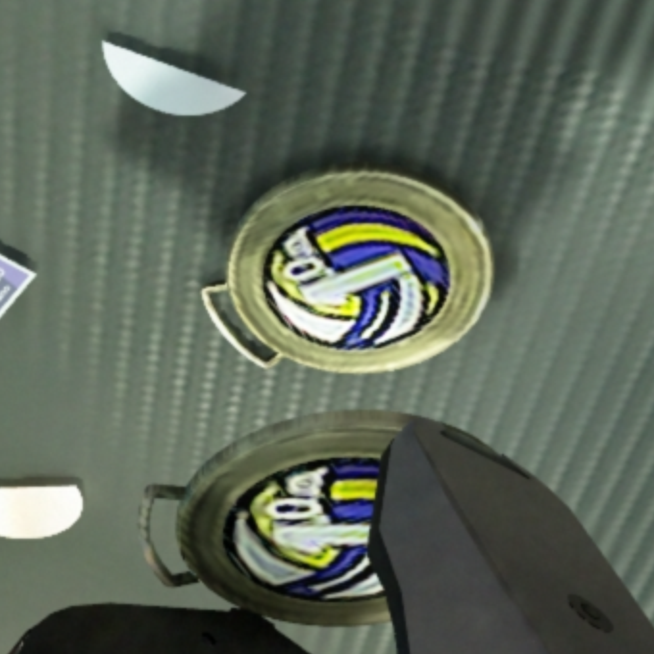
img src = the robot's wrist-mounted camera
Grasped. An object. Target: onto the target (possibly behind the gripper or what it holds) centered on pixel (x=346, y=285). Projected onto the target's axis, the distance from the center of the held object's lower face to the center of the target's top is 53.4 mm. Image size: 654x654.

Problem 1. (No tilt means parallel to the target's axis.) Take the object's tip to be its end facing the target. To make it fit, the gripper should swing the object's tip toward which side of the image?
Right

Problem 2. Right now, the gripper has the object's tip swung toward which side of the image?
Left

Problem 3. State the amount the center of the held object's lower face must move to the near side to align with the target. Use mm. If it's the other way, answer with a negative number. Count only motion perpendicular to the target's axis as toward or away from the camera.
-10

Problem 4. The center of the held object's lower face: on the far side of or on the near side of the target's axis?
near side

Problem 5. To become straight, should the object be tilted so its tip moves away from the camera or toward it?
It should be tilted so its tip moves away from the camera.

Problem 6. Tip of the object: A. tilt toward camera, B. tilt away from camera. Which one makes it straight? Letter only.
B

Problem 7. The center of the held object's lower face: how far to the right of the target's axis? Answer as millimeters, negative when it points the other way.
-2

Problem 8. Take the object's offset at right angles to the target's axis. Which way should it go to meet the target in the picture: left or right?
Right
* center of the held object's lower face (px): [330, 521]
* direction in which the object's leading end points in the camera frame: [-0.03, -0.73, 0.68]
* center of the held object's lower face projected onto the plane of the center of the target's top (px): [333, 231]
